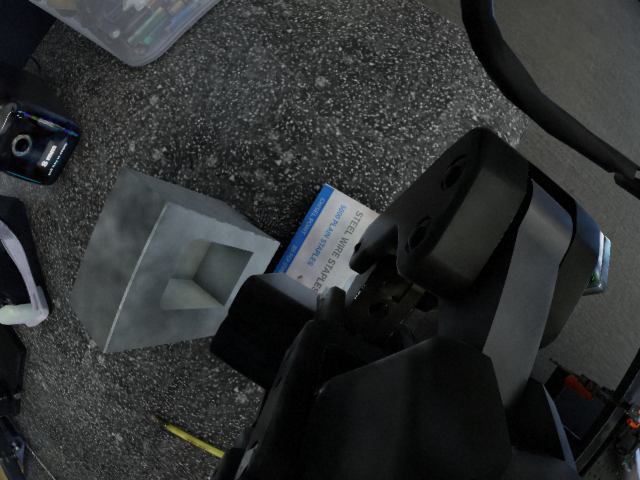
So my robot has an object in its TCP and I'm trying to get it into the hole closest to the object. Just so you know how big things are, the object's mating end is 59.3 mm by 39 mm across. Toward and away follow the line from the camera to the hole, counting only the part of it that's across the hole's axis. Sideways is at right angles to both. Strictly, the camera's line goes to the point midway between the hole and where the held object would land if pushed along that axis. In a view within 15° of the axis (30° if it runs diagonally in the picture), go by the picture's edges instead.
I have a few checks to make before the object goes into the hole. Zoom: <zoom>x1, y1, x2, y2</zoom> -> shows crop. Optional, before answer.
<zoom>80, 160, 310, 390</zoom>
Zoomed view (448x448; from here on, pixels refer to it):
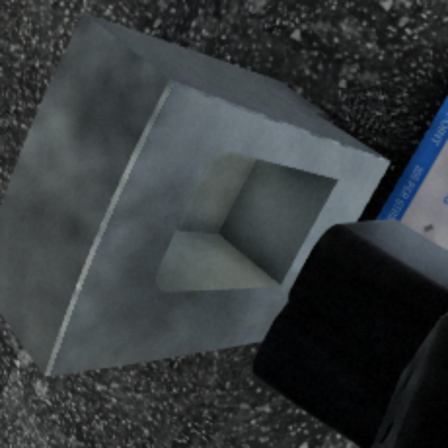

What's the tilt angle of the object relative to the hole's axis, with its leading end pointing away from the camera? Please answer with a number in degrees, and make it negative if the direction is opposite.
-10

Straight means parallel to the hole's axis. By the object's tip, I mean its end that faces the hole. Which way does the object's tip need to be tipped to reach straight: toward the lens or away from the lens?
Away from the lens, by 10°.

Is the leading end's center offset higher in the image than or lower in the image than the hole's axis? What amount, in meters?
higher, 0.0001 m

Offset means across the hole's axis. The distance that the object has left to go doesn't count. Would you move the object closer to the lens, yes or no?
No

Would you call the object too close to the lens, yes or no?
Yes

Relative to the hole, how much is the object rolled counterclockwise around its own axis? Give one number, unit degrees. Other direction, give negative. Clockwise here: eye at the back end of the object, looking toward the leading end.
-2

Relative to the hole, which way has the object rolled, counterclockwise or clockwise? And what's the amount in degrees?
clockwise, 2°
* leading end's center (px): (325, 286)
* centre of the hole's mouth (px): (253, 229)
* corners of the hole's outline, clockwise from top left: (216, 148), (339, 179), (280, 286), (146, 292)
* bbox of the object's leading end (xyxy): [237, 216, 392, 379]
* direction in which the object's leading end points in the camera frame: [-0.86, -0.50, 0.14]
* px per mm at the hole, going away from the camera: 1.9

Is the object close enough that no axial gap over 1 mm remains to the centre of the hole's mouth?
no
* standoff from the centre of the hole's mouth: 0.0294 m
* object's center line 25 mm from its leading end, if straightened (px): (407, 346)
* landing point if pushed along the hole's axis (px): (244, 222)
